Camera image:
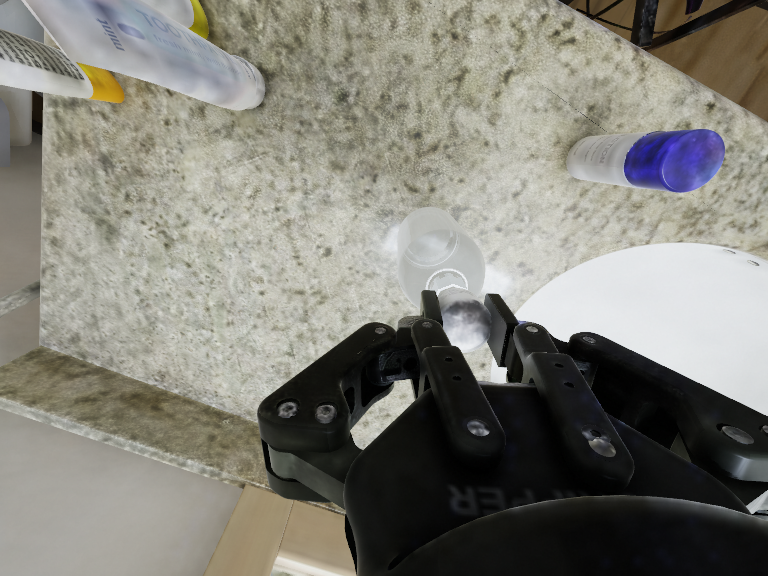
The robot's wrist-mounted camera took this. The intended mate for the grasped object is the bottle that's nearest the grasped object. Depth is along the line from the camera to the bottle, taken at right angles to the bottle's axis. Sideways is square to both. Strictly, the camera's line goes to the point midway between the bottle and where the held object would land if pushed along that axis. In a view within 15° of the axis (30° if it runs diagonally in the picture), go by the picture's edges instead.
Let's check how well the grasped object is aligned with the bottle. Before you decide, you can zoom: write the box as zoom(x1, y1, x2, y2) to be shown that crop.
zoom(410, 270, 510, 370)
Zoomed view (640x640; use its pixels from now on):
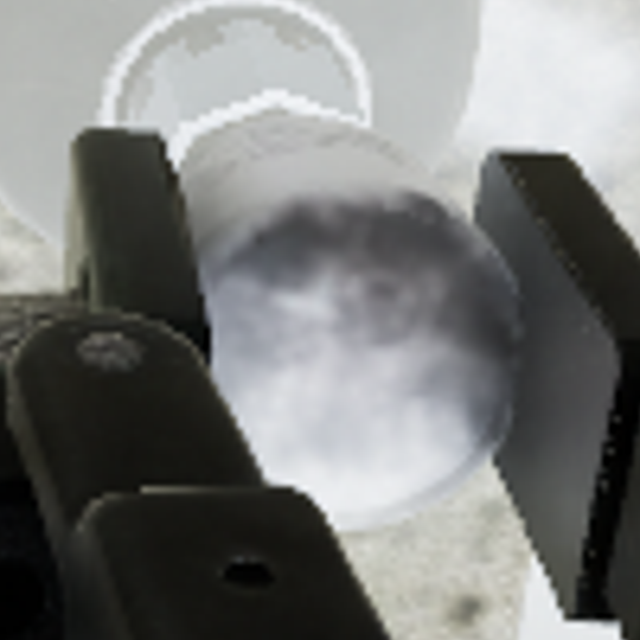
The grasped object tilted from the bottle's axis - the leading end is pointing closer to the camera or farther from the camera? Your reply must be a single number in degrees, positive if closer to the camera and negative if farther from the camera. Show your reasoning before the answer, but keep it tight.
If it were straight, the grasped object would be seen about 28° from end-on
It's seen about 20° from end-on
Its back end leans 28 - 20 = 8° closer to the camera, so its leading end points farther from the camera
Answer: -8
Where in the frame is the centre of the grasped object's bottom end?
(296, 276)
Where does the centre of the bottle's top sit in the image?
(268, 206)
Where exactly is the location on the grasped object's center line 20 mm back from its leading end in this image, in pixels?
(339, 358)
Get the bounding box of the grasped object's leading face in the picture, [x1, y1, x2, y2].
[129, 115, 464, 431]
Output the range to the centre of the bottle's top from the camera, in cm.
19.2 cm
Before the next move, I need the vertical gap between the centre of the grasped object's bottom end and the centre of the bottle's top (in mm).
13.9 mm
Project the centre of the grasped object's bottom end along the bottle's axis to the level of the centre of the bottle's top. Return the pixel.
(271, 208)
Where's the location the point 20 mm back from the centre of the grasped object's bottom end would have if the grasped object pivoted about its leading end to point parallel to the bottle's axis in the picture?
(339, 393)
